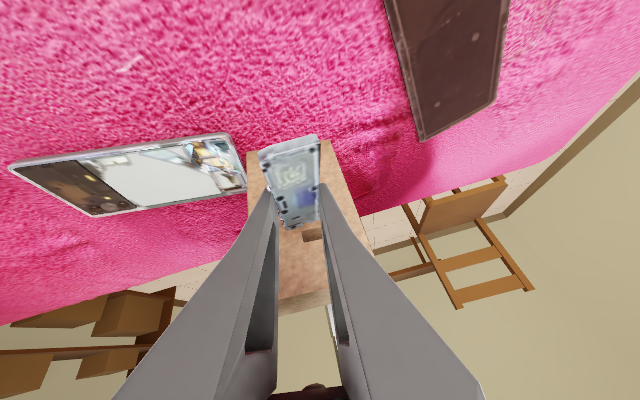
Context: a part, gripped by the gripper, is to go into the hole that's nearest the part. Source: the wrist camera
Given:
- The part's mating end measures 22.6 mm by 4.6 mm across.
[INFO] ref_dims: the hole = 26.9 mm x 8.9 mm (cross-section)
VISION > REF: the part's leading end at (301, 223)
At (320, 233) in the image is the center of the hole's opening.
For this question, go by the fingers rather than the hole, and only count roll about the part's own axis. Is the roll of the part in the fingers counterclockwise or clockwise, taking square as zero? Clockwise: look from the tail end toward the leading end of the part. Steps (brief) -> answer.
Across its leading end, its midline runs from (287, 228) to (316, 218)
Square in the fingers, that would run from (286, 224) to (316, 222)
So it's rolled about 15° counterclockwise
Answer: counterclockwise
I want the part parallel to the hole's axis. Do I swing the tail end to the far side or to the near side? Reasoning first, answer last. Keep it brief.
If it were straight, the part would be seen about 29° from end-on
It's seen about 24° from end-on
Its tail end leans 29 - 24 = 5° to the near side, so its leading end points to the far side
Answer: far side
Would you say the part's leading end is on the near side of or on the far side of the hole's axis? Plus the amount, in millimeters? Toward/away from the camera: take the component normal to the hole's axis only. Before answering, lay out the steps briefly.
Leading end at (301, 223), hole at (320, 233)
Gap along the axis ≈ 17.2 mm
Pushed straight in, it lands at (303, 235)
Its miss has a component of 1.0 px to the near side
Scale that way ≈ 1.34 px/mm
Offset = 1.0 / 1.34 = 0.7 mm
Answer: 0.7 mm to the near side
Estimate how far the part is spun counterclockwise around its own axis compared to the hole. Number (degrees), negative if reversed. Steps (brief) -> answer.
Across its leading end, its midline runs from (287, 228) to (316, 218)
Matched to the hole, that would run from (287, 226) to (316, 220)
So it's rolled about 8° counterclockwise
Answer: 8
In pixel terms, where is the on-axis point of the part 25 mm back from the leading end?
(298, 203)
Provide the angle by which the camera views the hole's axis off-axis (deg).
26
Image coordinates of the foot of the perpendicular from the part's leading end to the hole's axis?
(319, 220)
